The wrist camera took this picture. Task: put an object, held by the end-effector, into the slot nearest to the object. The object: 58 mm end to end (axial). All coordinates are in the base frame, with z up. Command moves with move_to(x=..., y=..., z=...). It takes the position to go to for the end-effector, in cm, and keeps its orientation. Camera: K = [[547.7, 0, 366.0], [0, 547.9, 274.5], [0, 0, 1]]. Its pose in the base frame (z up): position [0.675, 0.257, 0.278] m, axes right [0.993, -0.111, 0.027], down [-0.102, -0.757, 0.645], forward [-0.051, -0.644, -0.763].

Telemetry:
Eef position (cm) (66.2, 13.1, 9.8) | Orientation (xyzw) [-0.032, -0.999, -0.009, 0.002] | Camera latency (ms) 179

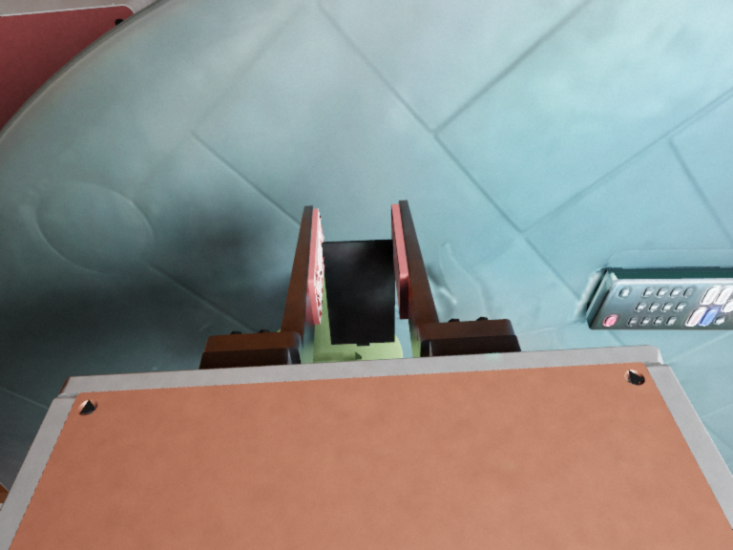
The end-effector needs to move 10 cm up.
move_to(x=66.2, y=13.1, z=19.8)
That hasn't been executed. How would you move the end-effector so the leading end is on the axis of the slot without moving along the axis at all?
move_to(x=64.6, y=13.2, z=7.8)
